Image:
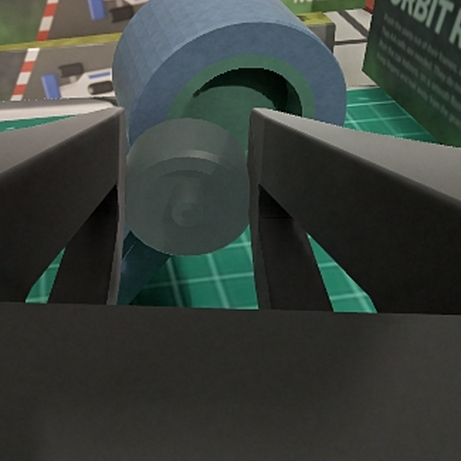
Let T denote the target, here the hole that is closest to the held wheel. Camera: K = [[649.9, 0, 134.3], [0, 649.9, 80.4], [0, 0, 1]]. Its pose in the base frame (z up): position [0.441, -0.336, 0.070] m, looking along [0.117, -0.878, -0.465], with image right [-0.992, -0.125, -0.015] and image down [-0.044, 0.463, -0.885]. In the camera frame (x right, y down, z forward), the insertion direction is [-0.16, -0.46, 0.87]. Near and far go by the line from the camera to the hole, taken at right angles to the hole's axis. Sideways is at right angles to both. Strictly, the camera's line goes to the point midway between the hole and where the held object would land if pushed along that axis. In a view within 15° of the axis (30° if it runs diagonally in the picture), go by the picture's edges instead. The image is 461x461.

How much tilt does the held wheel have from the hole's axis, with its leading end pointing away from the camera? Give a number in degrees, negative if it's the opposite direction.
6
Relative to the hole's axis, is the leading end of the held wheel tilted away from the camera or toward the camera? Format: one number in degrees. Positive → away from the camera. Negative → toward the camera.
6
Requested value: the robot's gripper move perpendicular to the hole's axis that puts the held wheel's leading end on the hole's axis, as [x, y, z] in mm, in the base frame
[-12.0, -3.5, 2.0]
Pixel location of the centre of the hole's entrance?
[240, 125]
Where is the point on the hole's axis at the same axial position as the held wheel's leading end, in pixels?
[256, 151]
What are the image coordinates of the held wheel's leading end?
[186, 168]
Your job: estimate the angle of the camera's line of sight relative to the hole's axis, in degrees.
36
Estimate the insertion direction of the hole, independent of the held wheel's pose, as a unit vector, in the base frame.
[0.28, -0.96, 0.00]
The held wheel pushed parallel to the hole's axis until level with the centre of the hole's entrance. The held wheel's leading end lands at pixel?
[175, 140]
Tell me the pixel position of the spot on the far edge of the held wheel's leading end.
[208, 214]
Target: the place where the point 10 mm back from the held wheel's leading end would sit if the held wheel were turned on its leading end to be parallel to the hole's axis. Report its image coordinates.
[200, 204]
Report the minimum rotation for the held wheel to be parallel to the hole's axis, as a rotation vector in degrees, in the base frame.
[-1, 0, 13]
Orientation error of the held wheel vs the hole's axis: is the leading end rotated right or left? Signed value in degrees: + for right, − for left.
11
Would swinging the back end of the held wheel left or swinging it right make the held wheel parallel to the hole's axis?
Right
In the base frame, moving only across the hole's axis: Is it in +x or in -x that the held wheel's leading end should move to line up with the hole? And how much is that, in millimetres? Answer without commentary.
12.0 mm -x
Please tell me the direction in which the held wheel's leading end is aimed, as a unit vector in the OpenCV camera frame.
[0.06, -0.45, 0.89]
